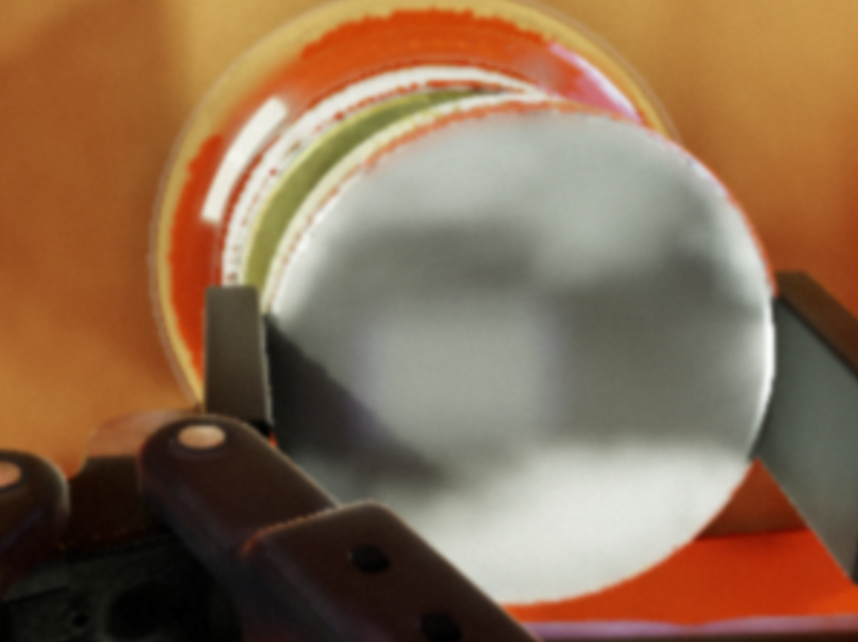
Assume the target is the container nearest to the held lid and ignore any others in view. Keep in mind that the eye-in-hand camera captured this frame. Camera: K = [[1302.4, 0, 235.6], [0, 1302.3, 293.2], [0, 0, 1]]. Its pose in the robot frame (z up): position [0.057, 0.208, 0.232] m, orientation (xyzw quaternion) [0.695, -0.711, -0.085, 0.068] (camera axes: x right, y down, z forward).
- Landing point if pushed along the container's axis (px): (498, 335)
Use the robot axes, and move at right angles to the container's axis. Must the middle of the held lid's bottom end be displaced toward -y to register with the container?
No
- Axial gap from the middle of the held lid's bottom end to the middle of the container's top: 3 mm
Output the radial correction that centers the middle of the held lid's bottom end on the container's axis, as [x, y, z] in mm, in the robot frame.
[4.3, 6.6, 0.0]
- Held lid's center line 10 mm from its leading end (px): (517, 358)
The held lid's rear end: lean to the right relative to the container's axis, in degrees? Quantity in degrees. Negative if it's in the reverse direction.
1
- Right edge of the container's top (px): (674, 305)
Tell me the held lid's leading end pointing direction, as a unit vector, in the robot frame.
[-0.03, 0.01, -1.00]
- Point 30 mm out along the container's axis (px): (486, 366)
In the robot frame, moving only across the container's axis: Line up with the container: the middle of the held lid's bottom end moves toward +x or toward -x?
+x
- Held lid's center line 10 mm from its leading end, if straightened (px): (516, 360)
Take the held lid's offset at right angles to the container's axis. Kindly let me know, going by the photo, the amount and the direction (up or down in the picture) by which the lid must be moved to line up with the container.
Up, 4 mm
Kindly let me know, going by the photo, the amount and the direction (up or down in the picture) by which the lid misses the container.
Down, 4 mm
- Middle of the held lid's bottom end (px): (502, 340)
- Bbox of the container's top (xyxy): [228, 82, 673, 511]
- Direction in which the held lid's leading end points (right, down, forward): [0.01, -0.19, 0.98]
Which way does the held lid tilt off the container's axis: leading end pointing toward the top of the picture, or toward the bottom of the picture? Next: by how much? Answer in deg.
Down, 2 degrees
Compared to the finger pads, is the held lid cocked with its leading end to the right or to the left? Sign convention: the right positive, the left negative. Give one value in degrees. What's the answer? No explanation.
0
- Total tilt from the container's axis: 2 degrees
